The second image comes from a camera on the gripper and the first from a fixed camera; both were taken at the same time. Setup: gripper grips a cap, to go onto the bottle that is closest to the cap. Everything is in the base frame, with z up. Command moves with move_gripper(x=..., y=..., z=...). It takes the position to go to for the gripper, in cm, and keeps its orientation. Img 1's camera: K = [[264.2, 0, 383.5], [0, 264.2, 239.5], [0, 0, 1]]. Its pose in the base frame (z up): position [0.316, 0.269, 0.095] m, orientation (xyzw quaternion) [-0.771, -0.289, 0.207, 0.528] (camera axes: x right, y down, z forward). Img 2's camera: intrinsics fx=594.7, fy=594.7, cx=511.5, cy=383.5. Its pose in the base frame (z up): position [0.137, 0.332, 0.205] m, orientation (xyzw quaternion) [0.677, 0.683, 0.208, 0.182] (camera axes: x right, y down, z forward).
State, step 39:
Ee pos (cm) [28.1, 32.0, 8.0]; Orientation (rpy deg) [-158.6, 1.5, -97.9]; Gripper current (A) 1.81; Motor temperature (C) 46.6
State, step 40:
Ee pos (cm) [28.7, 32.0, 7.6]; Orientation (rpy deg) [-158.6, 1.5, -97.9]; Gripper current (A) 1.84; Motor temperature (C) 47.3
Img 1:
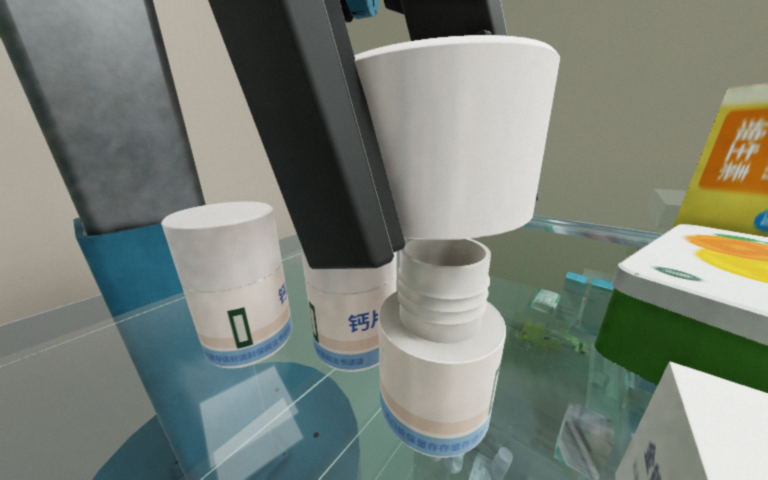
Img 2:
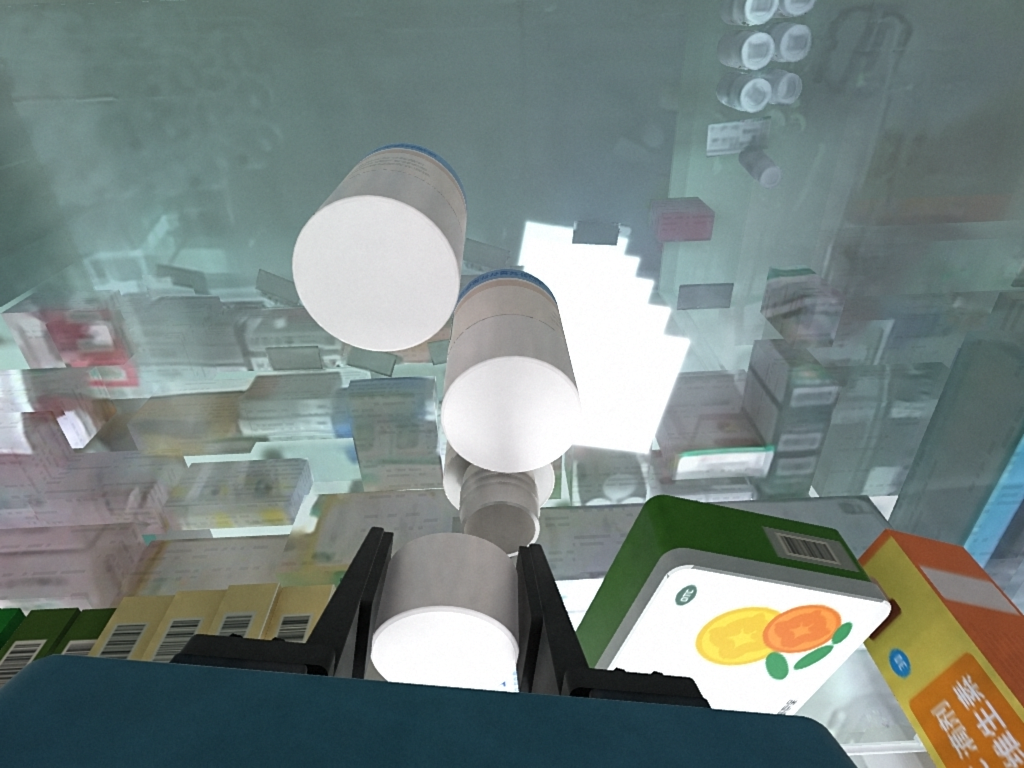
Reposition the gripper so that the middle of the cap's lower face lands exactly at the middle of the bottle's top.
move_gripper(x=28.3, y=33.5, z=6.0)
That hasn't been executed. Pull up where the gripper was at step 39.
[28.1, 32.0, 8.0]
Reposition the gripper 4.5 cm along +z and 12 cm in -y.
move_gripper(x=28.7, y=20.0, z=12.1)
